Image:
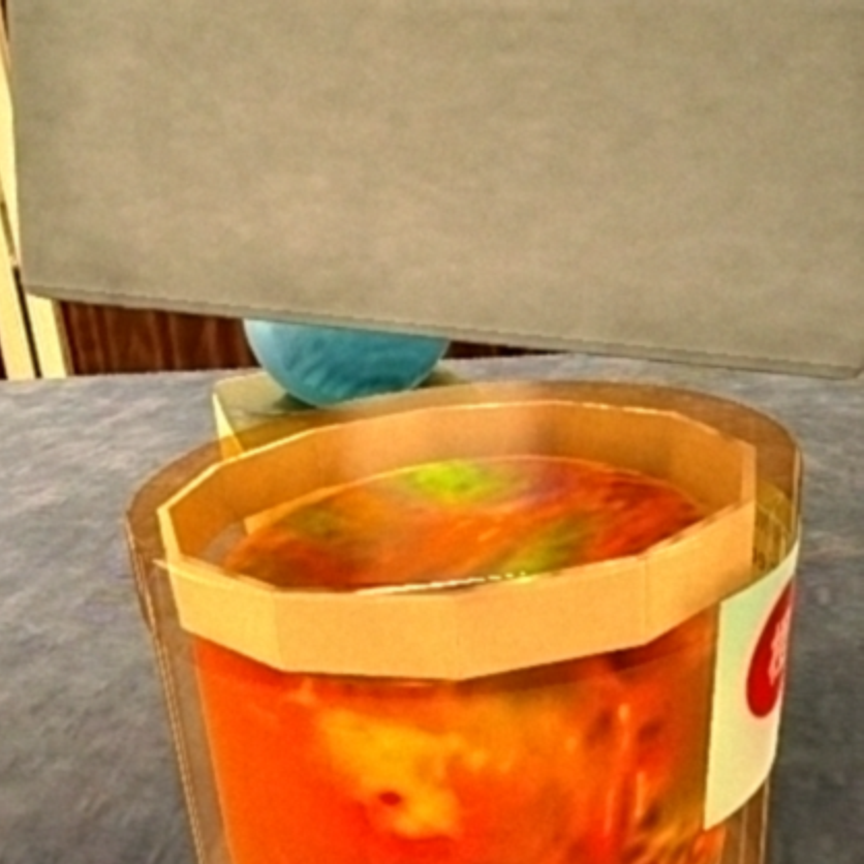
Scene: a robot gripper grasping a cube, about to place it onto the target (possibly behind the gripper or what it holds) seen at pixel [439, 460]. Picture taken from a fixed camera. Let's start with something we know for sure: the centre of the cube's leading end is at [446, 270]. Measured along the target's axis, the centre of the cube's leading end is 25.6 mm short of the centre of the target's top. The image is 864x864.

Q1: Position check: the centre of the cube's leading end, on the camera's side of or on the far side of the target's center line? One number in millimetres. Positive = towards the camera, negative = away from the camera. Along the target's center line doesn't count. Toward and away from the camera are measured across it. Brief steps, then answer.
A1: Leading end at [446, 270], target at [439, 460]
Gap along the axis ≈ 25.6 mm
Pushed straight on, it lands at [459, 490]
Its miss has a component of 31.8 px towards the camera
Scale that way ≈ 2.4 px/mm
Offset = 31.8 / 2.4 = 13.2 mm
So: 13.2

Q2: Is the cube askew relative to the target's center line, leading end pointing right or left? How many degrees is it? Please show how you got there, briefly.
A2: Leading end at [446, 270]
20 mm back along its center line: [473, 66]
If it were straight, that would be at [434, 69]
The difference has a component of 40.0 px right
At about 10.08 px/mm, that's 40.0 / 10.08 = 4.0 mm
Its top leans asin(4.0 / 20) = 12° that way, so its leading end points left
So: left, 12°

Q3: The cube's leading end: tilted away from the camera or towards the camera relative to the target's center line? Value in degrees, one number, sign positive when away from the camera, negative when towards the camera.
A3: 2

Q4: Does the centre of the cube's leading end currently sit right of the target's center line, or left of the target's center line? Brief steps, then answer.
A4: Leading end at [446, 270], target at [439, 460]
Gap along the axis ≈ 25.6 mm
Pushed straight on, it lands at [459, 490]
Its miss has a component of 18.7 px right
Scale that way ≈ 8.11 px/mm
Offset = 18.7 / 8.11 = 2.3 mm
So: right
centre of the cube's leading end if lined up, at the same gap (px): [425, 257]
